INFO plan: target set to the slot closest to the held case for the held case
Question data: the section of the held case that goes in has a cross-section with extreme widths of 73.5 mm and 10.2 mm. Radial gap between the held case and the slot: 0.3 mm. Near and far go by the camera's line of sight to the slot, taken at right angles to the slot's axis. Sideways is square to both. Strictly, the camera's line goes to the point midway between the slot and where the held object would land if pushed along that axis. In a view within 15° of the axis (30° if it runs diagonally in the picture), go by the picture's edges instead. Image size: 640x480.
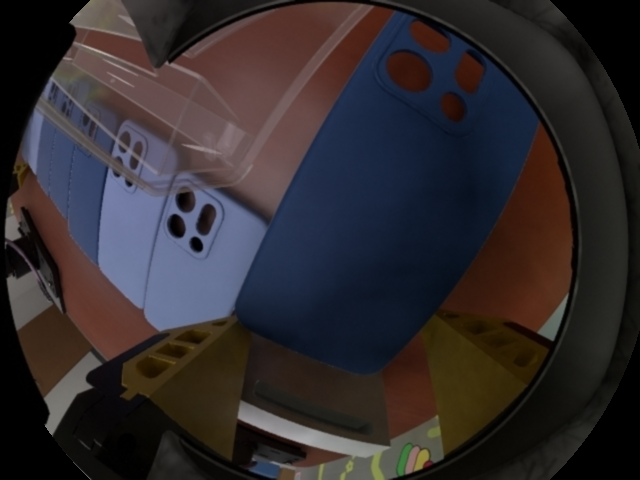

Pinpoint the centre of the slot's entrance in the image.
(318, 413)
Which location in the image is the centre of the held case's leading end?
(304, 350)
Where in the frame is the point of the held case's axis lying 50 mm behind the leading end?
(367, 262)
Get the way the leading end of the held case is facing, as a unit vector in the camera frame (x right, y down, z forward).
[-0.48, 0.83, 0.29]
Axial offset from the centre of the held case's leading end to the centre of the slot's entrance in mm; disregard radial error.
29 mm
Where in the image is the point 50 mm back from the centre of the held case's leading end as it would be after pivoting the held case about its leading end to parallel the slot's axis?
(374, 268)
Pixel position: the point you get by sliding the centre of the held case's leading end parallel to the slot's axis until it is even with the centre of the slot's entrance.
(278, 378)
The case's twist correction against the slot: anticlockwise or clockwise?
The twist correction is clockwise.
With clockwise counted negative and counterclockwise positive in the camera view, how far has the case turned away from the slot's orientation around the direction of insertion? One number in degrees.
+2°
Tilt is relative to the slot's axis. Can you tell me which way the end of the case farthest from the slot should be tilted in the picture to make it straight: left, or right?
Right
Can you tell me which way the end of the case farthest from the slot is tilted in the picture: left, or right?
Left
